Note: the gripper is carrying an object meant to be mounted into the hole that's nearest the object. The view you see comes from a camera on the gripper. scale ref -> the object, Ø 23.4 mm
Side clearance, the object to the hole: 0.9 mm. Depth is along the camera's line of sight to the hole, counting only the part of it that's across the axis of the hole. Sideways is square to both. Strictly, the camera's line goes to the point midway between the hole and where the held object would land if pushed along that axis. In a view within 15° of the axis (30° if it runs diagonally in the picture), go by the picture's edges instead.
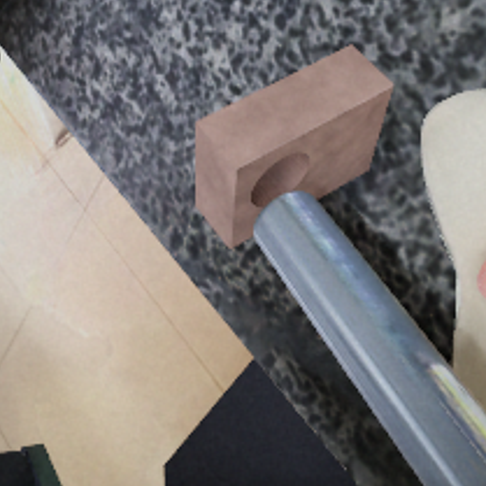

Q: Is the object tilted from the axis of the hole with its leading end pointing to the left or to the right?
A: Right

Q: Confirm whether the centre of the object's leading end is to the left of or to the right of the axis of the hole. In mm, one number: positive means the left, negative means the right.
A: +7.4

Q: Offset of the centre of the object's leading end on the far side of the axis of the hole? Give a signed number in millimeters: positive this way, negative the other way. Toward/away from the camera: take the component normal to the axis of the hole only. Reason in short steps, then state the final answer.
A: Leading end at (284, 218), hole at (280, 179)
Gap along the axis ≈ 17.8 mm
Pushed straight in, it lands at (252, 180)
Its miss has a component of 17.6 px nearer to the camera
Scale that way ≈ 1.31 px/mm
Offset = 17.6 / 1.31 = 13.4 mm
=> -13.4

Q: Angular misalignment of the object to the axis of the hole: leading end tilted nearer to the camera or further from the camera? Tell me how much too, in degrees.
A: Further, 14°
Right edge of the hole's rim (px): (308, 155)
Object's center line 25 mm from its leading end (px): (324, 271)
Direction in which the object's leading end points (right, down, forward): [-0.43, -0.63, 0.65]
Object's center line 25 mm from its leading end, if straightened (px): (333, 275)
